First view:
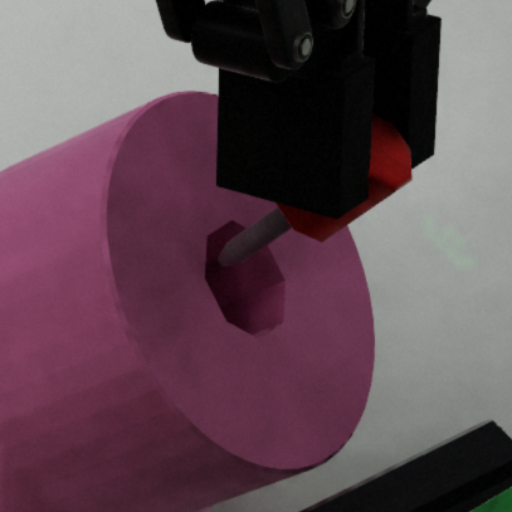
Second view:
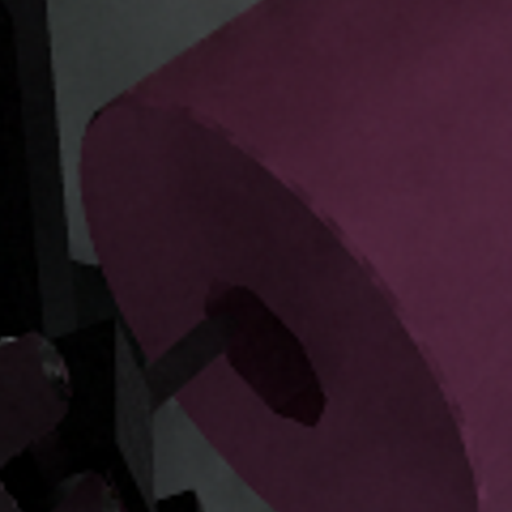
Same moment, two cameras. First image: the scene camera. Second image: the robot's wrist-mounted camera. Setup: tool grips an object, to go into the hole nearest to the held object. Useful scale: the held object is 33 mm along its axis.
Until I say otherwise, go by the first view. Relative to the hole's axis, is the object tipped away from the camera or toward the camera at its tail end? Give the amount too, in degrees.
2 degrees toward
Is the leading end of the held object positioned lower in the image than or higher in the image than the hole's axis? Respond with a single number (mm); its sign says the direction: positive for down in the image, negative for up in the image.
-3.4
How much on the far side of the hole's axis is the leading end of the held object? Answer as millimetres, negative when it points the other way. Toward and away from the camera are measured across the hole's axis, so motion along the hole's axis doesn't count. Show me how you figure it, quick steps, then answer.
The first view: leading end at (221, 261), hole at (245, 279)
The second view: leading end at (233, 317), hole at (263, 353)
Let g be the gap along the axis, d the offset away from the first view's camera, and s the offset downward in the first view
s ≈ -3.4 mm
In the first view it looks -2.1 mm out along the axis: 0.79 g + 0.61 d = -2.1
In the second view it looks -4.1 mm across the axis (down is positive): 0.79 d - 0.62 s = -4.1
Solving: g = 3.4 mm, d = -7.9 mm
So: -7.9
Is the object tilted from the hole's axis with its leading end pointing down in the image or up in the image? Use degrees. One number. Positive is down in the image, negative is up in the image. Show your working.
Leading end at (221, 261)
30 mm back along its center line: (368, 158)
If it were straight, that would be at (390, 191)
The difference has a component of 38.6 px up in the image
At about 7.76 px/mm, that's 38.6 / 7.76 = 5.0 mm
Its tail end leans asin(5.0 / 30) = 10° that way, so its leading end points down in the image
So: +10
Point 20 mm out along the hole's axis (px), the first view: (355, 234)
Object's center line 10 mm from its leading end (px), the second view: (159, 382)
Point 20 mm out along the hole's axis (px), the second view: (98, 477)
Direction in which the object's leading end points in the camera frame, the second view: [0.69, -0.54, 0.48]
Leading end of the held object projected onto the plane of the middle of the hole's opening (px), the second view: (261, 297)
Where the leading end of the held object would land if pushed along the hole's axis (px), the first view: (203, 269)
